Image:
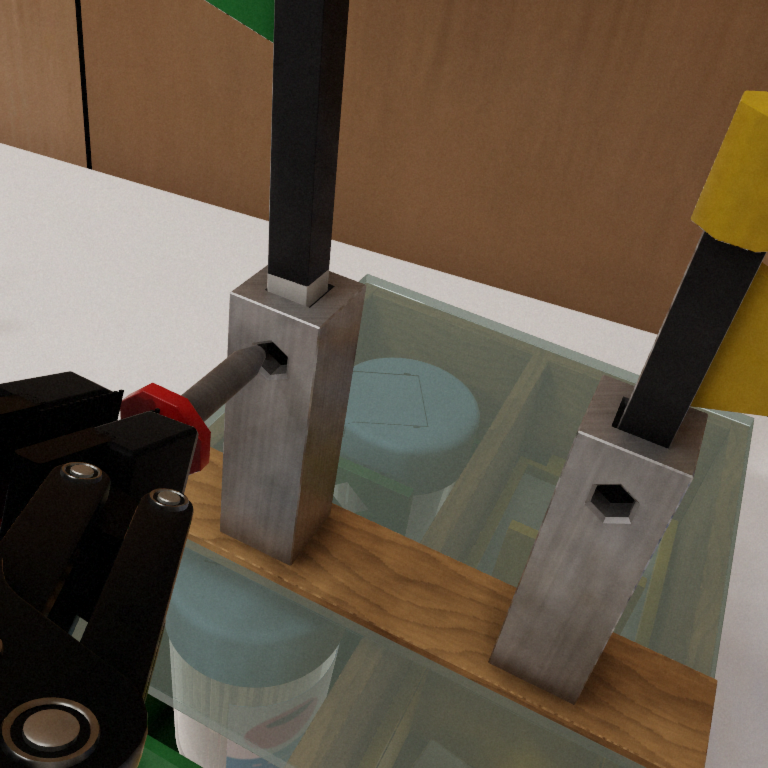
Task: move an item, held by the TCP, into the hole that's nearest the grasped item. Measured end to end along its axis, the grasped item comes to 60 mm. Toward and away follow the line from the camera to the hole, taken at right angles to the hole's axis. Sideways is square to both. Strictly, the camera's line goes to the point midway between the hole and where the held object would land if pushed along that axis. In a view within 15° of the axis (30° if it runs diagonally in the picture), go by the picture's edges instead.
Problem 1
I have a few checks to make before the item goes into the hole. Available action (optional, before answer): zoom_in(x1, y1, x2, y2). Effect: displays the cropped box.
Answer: zoom_in(170, 300, 340, 470)
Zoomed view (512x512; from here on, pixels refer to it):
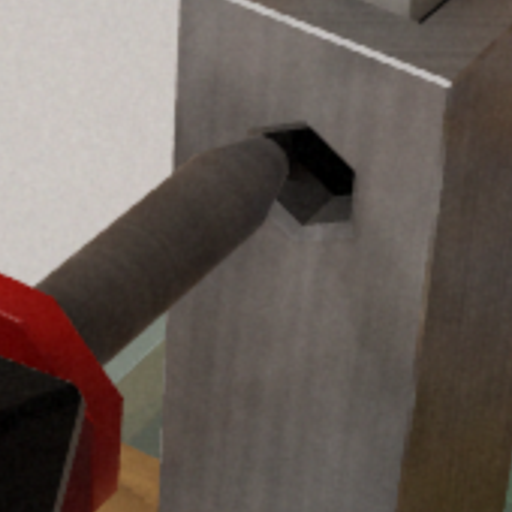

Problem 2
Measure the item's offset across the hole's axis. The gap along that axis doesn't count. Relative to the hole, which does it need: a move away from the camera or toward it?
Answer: away

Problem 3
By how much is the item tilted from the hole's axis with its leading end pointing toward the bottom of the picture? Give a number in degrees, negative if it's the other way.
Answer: 1

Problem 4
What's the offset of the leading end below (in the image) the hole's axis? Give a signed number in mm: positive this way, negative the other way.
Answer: -2.6

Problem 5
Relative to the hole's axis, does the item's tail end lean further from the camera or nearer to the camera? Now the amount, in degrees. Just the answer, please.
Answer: 0°
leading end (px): x=268, y=157
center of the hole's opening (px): x=300, y=182
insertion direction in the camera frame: [0.42, -0.50, 0.76]
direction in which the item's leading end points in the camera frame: [0.42, -0.49, 0.76]
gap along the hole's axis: 4.5 mm
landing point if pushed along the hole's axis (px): x=305, y=124
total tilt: 1°
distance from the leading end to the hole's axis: 4.7 mm
